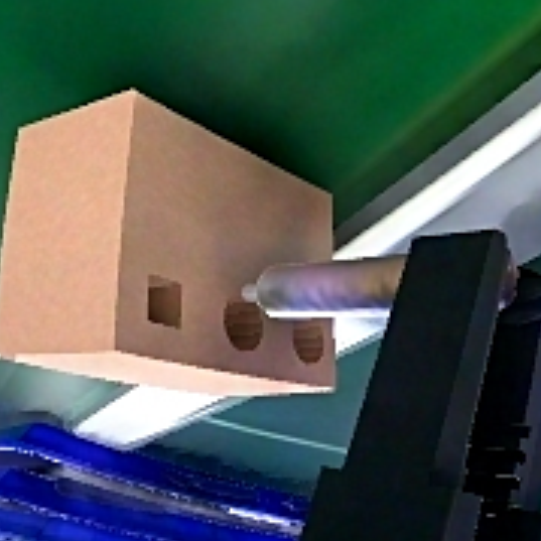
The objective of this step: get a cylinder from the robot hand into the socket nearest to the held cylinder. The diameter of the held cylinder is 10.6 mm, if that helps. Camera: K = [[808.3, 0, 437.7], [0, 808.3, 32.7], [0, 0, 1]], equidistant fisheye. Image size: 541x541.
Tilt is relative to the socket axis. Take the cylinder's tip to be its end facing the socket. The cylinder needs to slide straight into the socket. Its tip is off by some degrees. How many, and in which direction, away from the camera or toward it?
15 degrees, away from the camera.
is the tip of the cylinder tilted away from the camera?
yes
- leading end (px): (246, 292)
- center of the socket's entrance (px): (243, 322)
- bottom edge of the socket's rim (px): (248, 353)
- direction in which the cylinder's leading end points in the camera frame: [-0.77, 0.25, 0.59]
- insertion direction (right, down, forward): [-0.89, 0.27, 0.35]
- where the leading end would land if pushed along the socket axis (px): (245, 293)
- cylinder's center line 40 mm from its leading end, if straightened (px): (414, 266)
